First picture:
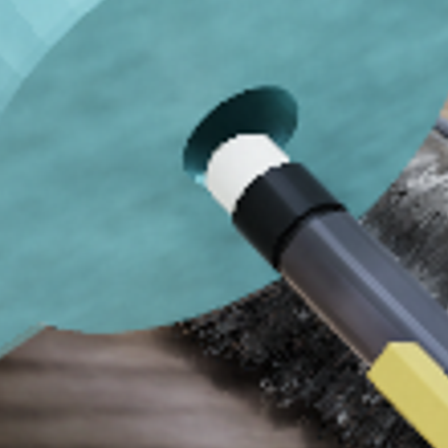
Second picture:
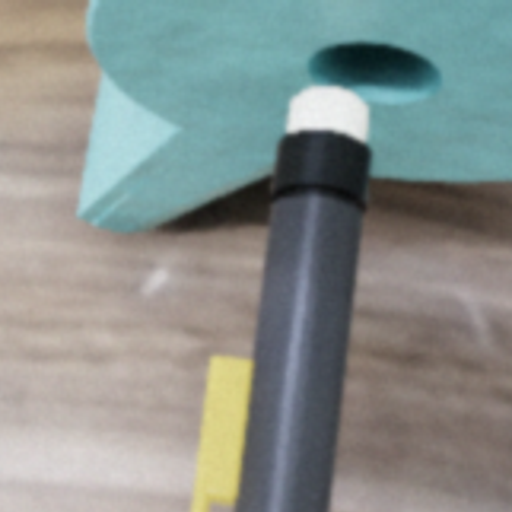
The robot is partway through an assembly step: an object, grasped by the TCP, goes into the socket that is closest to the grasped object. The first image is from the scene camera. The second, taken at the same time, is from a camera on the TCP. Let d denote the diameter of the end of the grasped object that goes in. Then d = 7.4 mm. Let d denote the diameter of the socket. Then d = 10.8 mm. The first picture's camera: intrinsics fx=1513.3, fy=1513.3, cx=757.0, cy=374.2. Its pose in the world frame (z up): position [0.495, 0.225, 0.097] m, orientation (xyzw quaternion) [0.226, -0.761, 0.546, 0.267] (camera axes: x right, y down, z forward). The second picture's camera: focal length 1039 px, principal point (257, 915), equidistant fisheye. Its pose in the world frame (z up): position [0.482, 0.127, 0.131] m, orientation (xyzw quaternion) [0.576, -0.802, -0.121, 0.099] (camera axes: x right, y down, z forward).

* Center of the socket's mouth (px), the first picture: (242, 137)
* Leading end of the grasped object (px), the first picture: (234, 159)
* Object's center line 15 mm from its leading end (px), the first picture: (351, 280)
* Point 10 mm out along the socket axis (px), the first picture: (312, 219)
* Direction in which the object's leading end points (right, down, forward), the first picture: [-0.70, -0.66, 0.27]
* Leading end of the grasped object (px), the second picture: (330, 100)
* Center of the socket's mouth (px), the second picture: (374, 74)
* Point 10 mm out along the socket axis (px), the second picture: (362, 177)
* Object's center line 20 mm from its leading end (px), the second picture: (304, 317)
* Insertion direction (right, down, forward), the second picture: [0.12, -0.95, -0.30]
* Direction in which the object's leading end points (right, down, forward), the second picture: [0.11, -0.96, -0.25]
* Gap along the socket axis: 3.0 mm
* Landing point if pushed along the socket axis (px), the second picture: (334, 70)
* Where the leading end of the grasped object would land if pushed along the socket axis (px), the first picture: (212, 134)

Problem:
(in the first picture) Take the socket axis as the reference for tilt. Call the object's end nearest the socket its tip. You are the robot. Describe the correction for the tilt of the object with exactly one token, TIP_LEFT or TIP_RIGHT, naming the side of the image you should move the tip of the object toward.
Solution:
TIP_RIGHT

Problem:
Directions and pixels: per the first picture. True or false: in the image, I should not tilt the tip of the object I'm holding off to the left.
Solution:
True

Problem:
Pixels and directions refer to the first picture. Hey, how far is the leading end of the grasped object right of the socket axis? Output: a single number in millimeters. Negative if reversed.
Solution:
-1.7

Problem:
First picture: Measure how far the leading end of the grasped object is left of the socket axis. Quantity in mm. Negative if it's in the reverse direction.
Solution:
1.7

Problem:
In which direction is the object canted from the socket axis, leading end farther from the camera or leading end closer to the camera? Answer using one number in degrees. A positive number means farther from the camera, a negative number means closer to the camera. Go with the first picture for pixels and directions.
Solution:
1.2

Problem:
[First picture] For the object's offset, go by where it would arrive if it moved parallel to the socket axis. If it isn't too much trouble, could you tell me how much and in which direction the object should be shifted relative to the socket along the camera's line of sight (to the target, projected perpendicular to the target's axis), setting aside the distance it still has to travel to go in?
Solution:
2.7 mm away from the camera

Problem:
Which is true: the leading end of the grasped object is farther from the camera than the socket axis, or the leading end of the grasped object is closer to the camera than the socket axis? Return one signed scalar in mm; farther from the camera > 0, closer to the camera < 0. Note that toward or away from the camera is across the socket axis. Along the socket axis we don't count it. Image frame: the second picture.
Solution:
0.2
